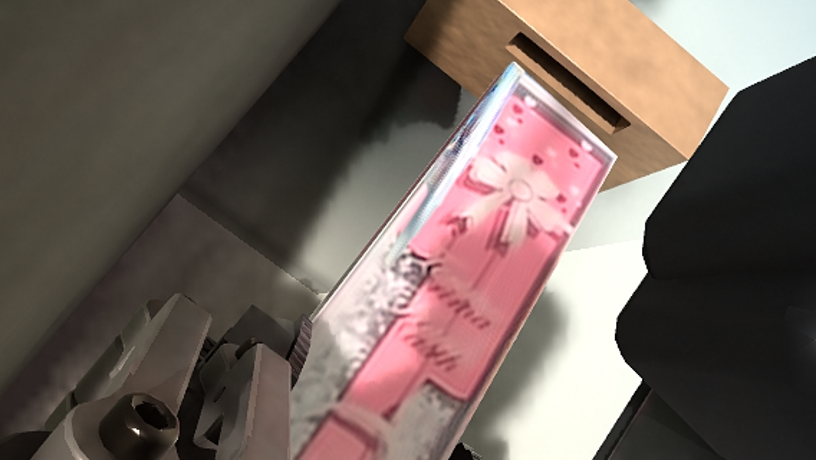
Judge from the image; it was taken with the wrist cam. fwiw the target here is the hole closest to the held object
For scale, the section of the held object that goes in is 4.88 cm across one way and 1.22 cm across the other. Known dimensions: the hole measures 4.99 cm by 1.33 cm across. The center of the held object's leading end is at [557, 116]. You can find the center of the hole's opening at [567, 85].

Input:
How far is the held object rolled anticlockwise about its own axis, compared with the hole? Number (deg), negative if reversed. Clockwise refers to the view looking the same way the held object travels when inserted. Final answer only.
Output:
-1

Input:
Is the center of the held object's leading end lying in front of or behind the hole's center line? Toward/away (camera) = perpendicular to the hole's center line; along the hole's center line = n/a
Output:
Behind

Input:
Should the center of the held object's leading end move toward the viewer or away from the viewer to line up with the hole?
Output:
Toward

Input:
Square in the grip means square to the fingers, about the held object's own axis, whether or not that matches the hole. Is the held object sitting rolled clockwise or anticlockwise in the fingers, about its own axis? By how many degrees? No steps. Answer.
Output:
Clockwise, 2°

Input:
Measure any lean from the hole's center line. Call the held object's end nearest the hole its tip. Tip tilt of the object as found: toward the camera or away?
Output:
As found, the tip is tilted 11° away from the camera.

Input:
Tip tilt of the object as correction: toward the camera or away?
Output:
As correction, the tip should be tilted 11° toward the camera.

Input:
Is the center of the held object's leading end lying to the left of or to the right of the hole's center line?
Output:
Right

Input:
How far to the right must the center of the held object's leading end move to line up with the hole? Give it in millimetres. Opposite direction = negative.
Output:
-3
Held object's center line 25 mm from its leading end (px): [525, 164]
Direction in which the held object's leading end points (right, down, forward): [0.53, -0.69, 0.49]
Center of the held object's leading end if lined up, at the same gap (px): [553, 107]
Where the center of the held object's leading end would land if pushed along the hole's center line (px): [571, 94]
